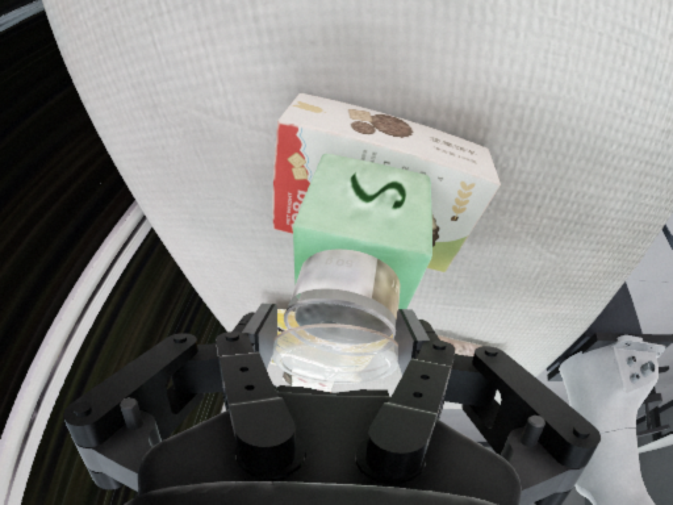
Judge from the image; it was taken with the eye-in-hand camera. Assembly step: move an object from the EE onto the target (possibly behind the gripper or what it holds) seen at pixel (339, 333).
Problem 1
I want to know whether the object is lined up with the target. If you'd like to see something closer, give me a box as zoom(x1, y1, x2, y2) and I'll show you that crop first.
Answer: zoom(240, 230, 460, 450)
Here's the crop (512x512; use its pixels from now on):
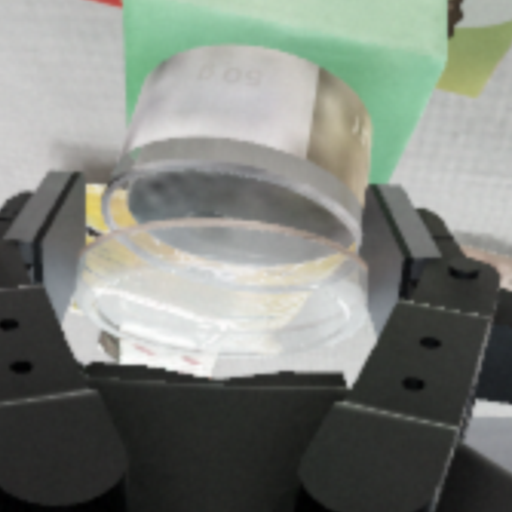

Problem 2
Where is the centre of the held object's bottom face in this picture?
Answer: (223, 283)

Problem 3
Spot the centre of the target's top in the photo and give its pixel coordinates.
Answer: (229, 240)

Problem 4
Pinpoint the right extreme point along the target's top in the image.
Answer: (362, 265)

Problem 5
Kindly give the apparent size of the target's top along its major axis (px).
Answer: 270 px

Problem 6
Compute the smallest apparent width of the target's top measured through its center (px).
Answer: 120 px

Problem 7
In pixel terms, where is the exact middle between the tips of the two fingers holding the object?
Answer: (223, 227)

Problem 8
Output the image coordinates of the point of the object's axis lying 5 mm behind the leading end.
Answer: (222, 305)

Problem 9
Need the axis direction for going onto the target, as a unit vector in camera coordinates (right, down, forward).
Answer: [0.19, -0.75, 0.64]

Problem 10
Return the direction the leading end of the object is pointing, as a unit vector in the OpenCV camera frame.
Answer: [0.05, -0.77, 0.63]

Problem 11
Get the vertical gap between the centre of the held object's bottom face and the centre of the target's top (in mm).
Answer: 10.7 mm

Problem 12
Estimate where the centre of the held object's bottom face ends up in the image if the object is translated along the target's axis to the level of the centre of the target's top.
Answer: (232, 240)

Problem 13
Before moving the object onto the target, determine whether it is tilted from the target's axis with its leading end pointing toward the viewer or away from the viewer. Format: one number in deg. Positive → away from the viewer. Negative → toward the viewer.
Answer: -1

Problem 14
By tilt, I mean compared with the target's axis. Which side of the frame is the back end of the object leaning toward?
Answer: Right

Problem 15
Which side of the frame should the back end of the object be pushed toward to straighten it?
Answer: Left

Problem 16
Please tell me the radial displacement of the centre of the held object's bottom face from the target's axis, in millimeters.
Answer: 0.6 mm
